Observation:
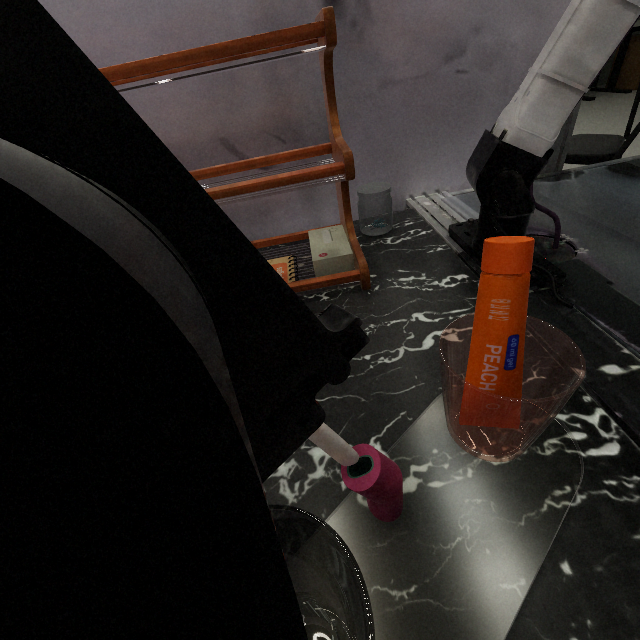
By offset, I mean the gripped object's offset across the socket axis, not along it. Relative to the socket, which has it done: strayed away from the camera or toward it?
away
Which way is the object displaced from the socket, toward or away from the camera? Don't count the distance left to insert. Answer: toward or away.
away
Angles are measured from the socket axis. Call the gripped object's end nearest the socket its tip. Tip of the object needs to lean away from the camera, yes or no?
Yes
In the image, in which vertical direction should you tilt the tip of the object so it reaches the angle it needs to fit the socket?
Up
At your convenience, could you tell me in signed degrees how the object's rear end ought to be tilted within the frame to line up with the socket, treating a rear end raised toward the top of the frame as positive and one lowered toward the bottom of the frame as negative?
-6°
